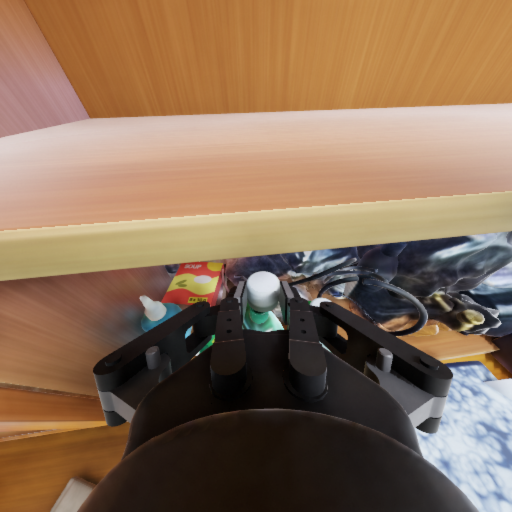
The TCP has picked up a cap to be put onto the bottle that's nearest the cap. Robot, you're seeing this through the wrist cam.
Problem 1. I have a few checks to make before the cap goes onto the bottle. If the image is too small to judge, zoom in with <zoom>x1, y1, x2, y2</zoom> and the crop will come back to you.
<zoom>200, 270, 300, 370</zoom>
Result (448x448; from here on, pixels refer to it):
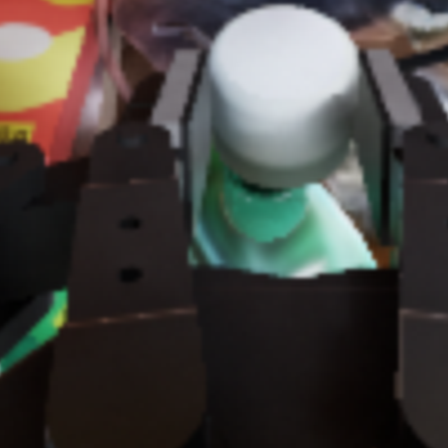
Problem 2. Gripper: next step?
Tilt the cap's rear end 8 degrees to the near side, pivoting on its leading end. Move the cap 4.0 mm left and 7.2 mm to the far side. Then slide it straight on.
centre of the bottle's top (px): [265, 161]
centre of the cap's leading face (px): [282, 127]
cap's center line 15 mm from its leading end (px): [282, 81]
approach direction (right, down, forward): [0.02, 0.70, 0.71]
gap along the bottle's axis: 29.2 mm
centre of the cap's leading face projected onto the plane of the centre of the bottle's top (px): [280, 188]
